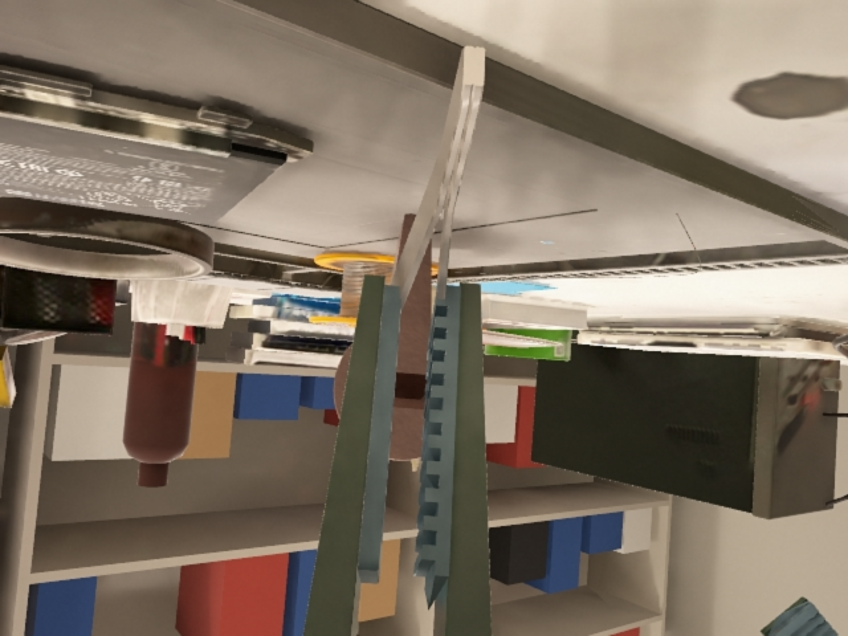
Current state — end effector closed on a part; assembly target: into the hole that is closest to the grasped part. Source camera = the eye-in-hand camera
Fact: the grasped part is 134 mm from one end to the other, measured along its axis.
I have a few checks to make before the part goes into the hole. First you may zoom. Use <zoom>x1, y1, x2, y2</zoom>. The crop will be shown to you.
<zoom>290, 310, 510, 530</zoom>
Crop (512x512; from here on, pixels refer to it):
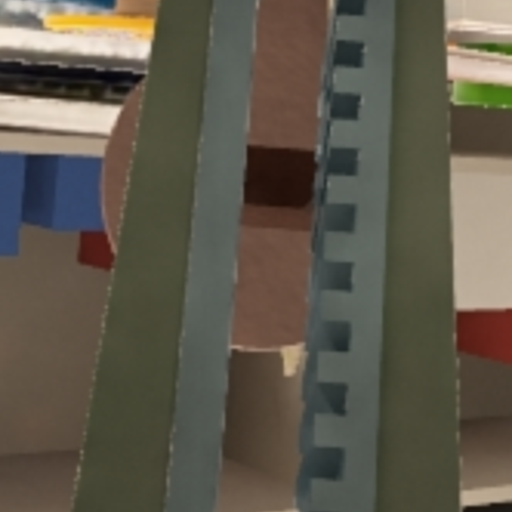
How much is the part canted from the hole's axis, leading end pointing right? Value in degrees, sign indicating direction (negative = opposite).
-1
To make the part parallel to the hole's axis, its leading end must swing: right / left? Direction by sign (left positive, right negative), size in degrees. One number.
-1
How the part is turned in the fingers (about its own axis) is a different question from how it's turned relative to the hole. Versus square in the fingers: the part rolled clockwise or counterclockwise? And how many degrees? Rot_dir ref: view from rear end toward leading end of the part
counterclockwise, 1 degree
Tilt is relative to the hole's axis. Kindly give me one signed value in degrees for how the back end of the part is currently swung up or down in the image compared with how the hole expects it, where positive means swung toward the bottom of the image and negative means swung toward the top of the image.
-16°
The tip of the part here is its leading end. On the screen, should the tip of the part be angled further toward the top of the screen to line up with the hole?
Yes
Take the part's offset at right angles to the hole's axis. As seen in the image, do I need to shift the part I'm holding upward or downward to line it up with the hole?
downward
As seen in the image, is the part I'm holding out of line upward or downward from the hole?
upward
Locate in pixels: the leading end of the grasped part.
(251, 165)
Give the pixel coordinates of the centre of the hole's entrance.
(264, 187)
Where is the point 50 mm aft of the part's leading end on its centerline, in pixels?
(282, 41)
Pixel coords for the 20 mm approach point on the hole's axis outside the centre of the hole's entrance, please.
(273, 198)
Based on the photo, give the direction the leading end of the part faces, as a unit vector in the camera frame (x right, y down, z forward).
[-0.09, 0.31, 0.95]
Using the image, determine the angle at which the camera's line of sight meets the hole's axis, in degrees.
4 degrees
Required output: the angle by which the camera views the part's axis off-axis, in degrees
13 degrees
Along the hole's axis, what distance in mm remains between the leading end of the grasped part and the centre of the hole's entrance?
Can't tell exactly from nearly end-on: about 0 to 15 mm. A side view would help.
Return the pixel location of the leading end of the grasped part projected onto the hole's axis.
(265, 188)
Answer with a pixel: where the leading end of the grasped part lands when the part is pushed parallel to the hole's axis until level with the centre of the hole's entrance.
(250, 164)
